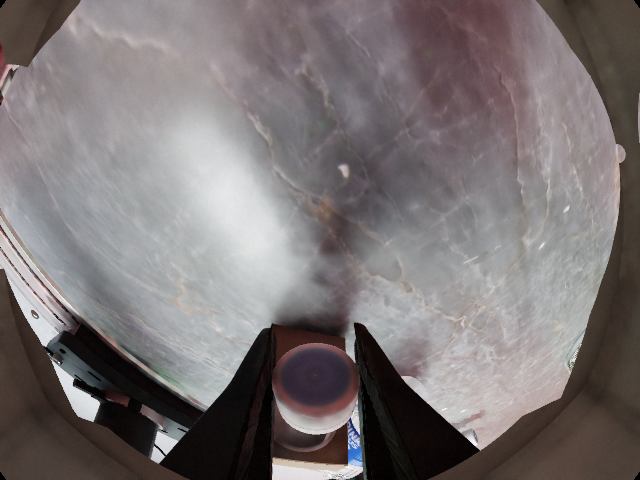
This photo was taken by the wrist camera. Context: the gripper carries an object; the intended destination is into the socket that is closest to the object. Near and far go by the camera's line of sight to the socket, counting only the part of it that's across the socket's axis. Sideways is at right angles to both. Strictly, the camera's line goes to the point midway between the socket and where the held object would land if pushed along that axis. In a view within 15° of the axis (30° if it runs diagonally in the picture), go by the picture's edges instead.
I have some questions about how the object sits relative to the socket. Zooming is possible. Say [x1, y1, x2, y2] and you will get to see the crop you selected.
[230, 320, 390, 480]
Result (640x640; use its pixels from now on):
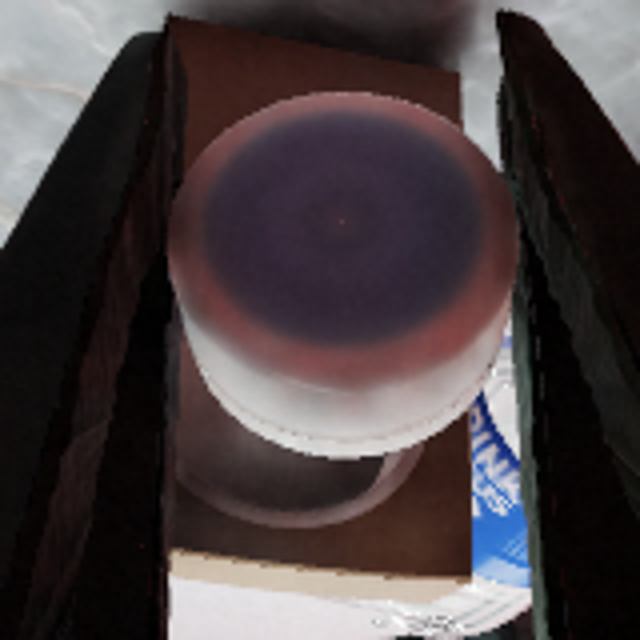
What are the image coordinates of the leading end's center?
(346, 314)
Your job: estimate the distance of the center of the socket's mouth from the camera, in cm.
13.5 cm
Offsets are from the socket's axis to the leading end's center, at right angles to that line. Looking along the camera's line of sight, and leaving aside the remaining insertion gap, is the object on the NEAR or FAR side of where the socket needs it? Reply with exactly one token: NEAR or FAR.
NEAR
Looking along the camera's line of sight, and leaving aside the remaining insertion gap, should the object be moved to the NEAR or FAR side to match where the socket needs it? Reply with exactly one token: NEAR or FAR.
FAR
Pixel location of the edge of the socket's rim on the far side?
(346, 295)
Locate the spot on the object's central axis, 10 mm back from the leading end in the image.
(344, 270)
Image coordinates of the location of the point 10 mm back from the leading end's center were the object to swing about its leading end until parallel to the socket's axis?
(374, 270)
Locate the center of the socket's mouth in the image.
(286, 389)
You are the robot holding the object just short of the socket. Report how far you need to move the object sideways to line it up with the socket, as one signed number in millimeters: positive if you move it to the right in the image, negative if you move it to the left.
-1 mm
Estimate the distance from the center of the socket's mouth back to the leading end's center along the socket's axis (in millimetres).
27 mm
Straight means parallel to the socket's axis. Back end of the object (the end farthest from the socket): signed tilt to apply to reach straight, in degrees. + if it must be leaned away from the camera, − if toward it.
8°
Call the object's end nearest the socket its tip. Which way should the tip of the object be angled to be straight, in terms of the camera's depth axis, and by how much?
Toward the camera, 8°
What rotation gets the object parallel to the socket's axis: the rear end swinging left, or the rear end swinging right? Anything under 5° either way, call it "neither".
right
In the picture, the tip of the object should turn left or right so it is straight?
left
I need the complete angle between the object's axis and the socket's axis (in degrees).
15°
